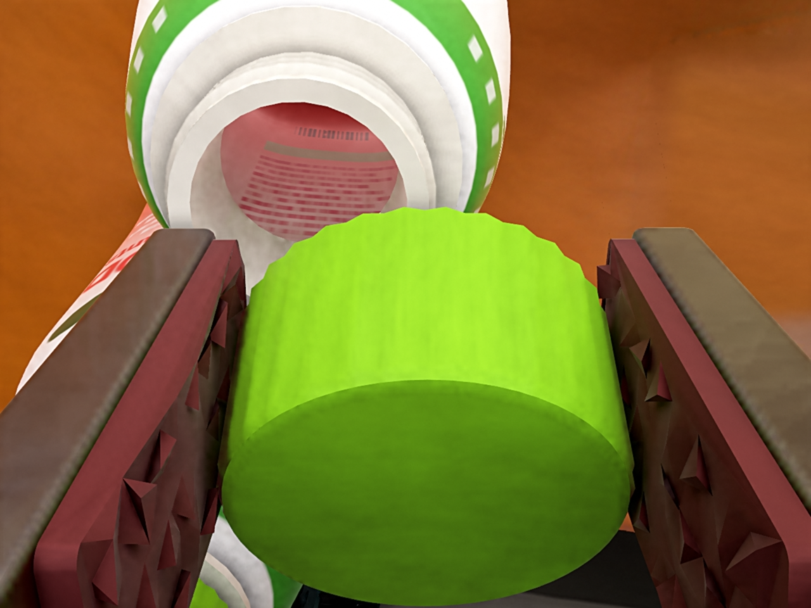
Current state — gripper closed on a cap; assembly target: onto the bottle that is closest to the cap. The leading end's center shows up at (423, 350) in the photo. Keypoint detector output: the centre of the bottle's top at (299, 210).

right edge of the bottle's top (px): (430, 212)
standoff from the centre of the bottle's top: 12 mm
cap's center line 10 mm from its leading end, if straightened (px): (431, 410)
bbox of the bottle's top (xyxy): [167, 78, 429, 328]
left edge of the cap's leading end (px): (240, 344)

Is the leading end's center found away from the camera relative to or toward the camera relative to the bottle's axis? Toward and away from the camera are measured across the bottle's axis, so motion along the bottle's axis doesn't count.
away

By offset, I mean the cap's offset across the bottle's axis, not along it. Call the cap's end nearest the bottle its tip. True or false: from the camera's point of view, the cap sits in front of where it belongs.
False
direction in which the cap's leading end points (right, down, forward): [0.00, -0.70, 0.72]

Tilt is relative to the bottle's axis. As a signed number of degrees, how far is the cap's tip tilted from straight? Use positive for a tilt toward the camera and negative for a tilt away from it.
+20°

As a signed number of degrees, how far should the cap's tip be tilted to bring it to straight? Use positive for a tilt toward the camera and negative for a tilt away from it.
-20°

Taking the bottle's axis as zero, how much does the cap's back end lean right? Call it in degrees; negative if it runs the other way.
-2
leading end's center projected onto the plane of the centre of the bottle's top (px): (414, 293)
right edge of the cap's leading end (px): (603, 356)
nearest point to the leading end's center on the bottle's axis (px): (289, 257)
